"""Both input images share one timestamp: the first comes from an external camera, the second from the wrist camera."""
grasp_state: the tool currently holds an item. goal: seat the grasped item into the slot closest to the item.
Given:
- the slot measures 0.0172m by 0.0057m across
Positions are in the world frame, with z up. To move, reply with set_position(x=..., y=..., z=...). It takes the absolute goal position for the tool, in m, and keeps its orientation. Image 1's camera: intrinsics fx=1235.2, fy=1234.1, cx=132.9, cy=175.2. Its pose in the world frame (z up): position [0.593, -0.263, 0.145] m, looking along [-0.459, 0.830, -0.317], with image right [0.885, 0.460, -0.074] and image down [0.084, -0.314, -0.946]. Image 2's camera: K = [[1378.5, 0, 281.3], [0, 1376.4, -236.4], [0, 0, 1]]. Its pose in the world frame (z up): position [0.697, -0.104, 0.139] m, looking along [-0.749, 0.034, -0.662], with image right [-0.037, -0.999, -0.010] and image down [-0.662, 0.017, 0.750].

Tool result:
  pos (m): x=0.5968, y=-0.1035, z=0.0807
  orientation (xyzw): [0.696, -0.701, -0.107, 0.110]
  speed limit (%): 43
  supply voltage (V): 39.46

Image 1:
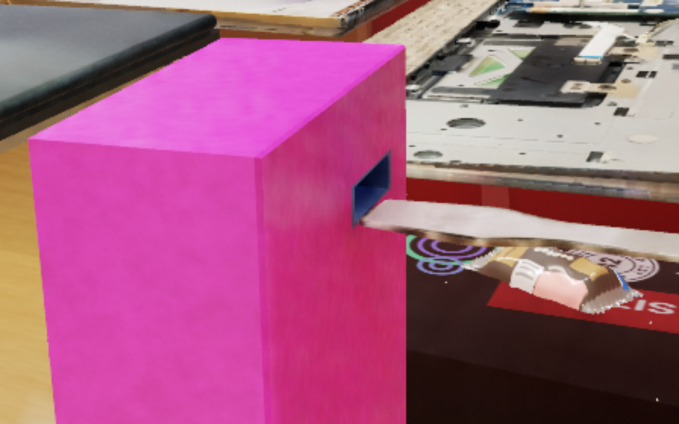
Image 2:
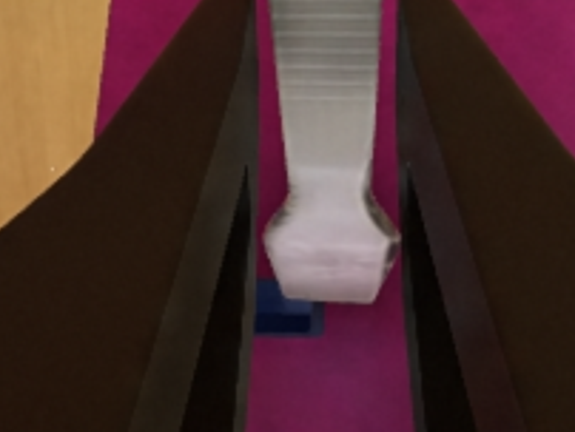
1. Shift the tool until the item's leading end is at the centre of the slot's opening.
set_position(x=0.5943, y=-0.0928, z=0.0805)

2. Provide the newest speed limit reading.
43%
